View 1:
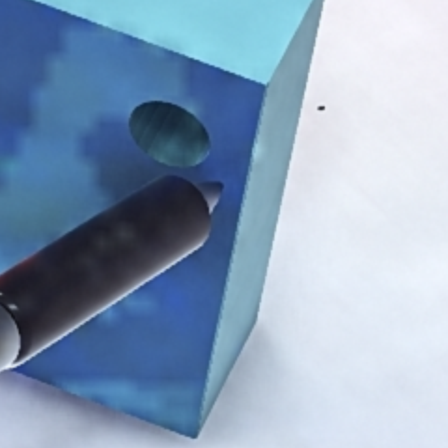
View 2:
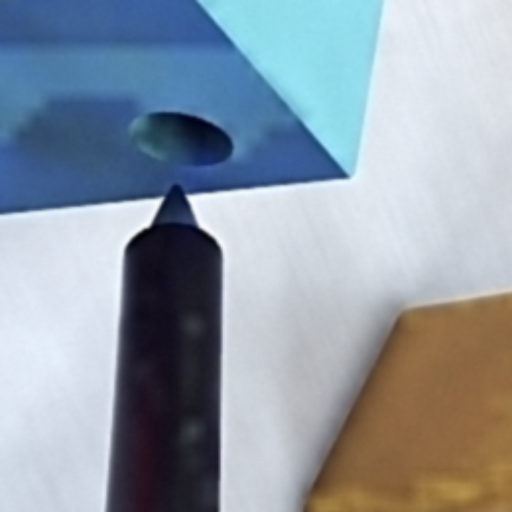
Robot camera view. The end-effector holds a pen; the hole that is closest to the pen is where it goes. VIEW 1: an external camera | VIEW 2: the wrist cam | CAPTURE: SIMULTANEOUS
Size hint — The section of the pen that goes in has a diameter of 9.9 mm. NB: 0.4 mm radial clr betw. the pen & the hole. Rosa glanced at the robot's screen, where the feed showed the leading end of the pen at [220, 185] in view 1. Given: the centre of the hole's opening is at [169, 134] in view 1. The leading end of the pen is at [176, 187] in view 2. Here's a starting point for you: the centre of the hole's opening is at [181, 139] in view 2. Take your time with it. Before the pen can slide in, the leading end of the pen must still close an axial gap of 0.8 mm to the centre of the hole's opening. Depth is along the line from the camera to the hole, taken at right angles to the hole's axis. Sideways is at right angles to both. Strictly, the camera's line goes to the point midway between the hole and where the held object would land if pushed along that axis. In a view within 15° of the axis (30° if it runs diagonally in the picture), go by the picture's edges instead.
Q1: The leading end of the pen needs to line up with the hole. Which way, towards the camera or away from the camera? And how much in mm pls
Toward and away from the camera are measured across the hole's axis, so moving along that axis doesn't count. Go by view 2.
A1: Towards, 9 mm

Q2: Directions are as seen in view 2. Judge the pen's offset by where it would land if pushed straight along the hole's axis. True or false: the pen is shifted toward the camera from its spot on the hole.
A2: False

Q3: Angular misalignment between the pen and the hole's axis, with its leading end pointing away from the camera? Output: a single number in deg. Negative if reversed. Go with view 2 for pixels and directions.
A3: +21.8

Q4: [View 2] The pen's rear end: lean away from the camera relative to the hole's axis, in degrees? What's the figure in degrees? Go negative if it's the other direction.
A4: -21.8

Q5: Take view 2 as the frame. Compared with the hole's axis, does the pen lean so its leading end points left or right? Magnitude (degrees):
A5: Left, 6.6°

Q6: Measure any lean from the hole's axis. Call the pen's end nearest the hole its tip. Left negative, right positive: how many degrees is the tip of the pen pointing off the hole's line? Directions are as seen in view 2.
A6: -6.6°

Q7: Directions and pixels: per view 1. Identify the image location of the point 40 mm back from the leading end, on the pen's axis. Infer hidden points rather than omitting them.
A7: [47, 295]

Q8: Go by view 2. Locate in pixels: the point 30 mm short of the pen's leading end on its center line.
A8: [166, 405]

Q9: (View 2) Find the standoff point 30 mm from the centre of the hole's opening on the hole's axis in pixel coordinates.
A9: [117, 421]

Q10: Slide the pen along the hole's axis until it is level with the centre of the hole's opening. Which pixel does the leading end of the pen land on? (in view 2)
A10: [177, 181]

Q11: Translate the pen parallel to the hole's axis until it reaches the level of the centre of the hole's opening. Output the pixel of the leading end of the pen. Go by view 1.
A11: [222, 181]

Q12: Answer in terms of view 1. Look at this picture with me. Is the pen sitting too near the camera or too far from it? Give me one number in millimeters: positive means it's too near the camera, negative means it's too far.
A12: -3 mm

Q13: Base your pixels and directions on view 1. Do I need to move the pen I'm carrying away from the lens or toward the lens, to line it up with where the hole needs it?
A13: I need to move it toward the lens.

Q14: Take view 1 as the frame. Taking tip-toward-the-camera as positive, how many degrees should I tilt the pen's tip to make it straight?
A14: 15.2 degrees
